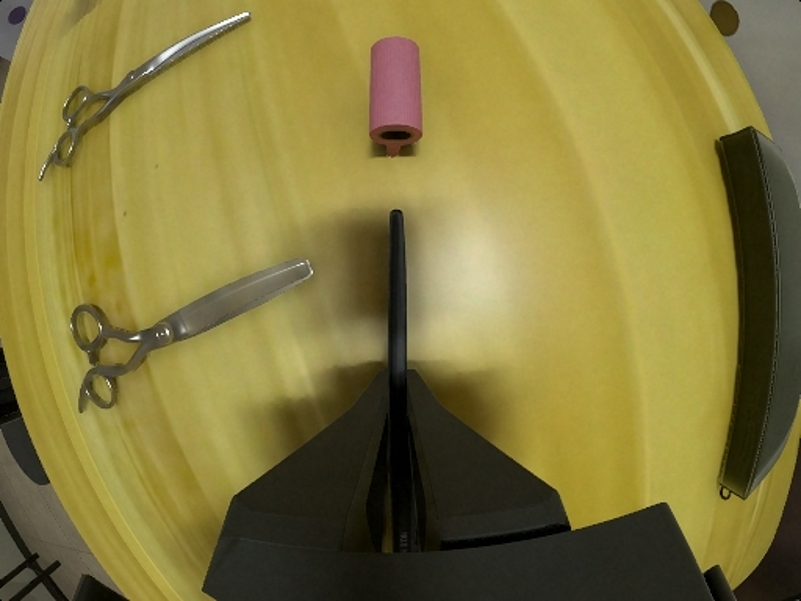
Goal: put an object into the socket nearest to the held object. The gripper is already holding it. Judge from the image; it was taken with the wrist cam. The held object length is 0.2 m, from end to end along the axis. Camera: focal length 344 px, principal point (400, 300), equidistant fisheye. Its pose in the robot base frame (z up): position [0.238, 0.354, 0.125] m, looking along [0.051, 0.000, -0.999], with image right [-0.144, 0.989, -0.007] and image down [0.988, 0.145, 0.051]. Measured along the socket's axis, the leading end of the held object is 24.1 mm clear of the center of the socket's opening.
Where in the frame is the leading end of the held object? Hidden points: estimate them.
(396, 209)

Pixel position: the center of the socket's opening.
(395, 135)

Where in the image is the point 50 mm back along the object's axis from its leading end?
(396, 355)

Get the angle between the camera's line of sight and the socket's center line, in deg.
65°

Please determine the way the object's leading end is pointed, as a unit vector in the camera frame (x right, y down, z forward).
[0.00, -1.00, -0.04]

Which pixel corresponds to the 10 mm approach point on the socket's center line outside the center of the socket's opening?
(396, 162)

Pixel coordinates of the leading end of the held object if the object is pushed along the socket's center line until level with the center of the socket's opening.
(395, 144)

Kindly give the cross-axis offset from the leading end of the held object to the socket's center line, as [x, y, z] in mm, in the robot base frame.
[0.0, 0.2, 8.0]

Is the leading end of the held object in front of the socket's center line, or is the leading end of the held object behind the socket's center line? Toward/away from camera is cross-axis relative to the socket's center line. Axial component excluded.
Behind

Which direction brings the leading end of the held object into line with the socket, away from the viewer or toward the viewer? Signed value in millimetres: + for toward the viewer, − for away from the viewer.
8

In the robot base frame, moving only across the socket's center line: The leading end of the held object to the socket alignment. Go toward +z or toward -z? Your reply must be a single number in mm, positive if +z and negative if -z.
8

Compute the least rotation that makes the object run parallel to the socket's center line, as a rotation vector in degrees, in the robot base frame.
[0, 1, 1]

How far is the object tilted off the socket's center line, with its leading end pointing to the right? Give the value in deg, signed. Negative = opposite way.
1

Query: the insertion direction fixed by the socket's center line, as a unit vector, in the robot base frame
[-0.99, -0.16, 0.00]

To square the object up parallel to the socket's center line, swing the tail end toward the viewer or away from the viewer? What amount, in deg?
Away, 1°

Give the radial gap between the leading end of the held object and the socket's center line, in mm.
8 mm
